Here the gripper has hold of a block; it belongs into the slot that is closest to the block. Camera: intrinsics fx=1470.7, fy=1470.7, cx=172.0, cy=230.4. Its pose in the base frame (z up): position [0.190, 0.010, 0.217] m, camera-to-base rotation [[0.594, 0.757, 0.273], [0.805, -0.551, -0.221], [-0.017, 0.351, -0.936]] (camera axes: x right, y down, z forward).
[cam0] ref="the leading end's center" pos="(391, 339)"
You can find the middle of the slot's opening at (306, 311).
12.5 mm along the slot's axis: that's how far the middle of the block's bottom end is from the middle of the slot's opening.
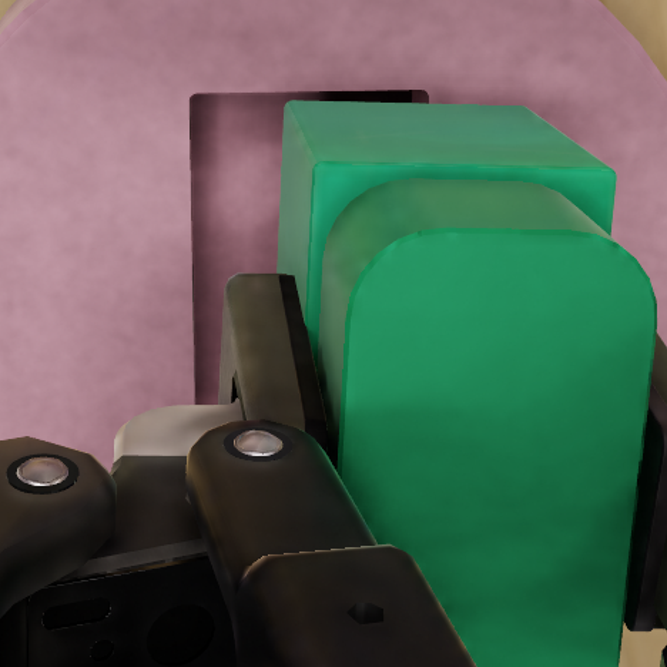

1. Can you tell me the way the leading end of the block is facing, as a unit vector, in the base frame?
[0.07, -0.08, -0.99]
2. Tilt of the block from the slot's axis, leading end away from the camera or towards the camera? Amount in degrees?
6° away
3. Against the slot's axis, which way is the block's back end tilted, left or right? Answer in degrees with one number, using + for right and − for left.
+3
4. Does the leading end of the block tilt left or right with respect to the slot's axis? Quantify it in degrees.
3° left
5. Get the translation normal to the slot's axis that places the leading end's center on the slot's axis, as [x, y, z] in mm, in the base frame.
[-4.9, -9.3, 0.0]
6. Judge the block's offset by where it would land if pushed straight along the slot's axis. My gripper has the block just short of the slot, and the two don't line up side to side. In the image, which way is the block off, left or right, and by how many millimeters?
Right, 10.4 mm
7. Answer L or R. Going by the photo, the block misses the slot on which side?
R
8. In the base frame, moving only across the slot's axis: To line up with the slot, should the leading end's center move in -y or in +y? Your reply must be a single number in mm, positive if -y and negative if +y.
+9.3
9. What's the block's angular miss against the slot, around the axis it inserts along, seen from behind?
3 degrees clockwise
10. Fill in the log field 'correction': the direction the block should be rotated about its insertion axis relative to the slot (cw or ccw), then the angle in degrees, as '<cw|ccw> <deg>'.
ccw 3
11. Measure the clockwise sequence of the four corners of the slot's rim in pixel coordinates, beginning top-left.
(188, 93), (429, 89), (412, 508), (196, 510)
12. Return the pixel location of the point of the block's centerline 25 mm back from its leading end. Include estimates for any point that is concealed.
(424, 409)
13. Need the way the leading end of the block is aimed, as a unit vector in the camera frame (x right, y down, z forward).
[0.00, -0.25, 0.97]
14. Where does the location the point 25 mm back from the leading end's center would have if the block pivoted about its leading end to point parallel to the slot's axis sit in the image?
(418, 430)
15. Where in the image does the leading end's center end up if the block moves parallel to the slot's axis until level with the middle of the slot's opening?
(381, 301)
